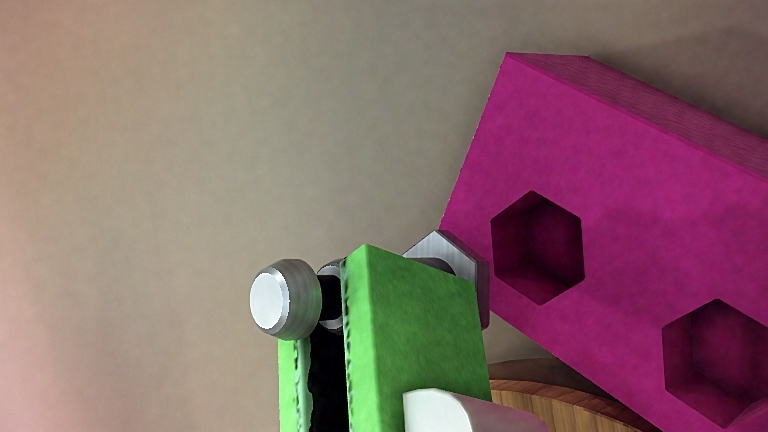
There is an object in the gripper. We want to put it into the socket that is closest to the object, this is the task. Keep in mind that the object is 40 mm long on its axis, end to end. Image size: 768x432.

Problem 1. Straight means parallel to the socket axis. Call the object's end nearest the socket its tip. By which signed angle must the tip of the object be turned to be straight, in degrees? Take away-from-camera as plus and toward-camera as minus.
+3.3°
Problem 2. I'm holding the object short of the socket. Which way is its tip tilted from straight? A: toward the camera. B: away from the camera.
A
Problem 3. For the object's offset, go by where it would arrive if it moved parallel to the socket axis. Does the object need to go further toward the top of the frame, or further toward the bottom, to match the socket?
Further toward the top
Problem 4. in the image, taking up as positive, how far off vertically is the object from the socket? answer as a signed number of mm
-3 mm
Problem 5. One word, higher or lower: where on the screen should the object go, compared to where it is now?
higher
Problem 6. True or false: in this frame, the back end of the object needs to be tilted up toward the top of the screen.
False
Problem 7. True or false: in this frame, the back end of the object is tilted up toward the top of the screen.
True
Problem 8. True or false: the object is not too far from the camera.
False
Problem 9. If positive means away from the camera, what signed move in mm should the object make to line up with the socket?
-5 mm
